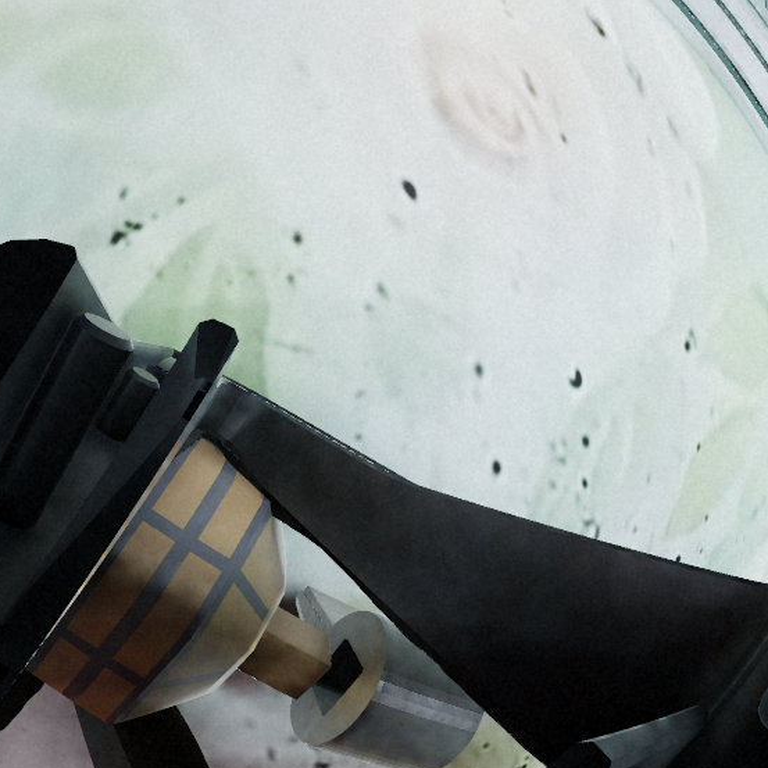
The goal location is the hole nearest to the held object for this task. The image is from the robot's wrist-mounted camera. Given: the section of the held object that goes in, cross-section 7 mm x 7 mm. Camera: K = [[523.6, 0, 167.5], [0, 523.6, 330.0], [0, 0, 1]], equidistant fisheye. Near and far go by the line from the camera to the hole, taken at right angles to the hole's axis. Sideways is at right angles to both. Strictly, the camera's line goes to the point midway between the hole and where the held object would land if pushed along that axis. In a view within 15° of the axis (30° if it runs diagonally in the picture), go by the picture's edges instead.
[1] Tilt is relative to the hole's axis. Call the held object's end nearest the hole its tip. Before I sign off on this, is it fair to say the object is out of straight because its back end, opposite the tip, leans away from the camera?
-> Yes

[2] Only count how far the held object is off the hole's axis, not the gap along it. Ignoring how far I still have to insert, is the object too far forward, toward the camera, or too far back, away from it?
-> It's too far back.

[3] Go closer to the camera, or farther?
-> Closer.

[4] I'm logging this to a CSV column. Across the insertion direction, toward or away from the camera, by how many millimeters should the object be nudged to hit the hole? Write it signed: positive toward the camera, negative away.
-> 2

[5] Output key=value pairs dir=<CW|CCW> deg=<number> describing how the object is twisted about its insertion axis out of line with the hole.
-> dir=CW deg=8.6

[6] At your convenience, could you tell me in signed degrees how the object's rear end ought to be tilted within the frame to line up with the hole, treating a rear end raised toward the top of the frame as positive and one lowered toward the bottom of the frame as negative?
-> -4.7°

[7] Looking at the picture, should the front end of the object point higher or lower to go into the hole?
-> higher
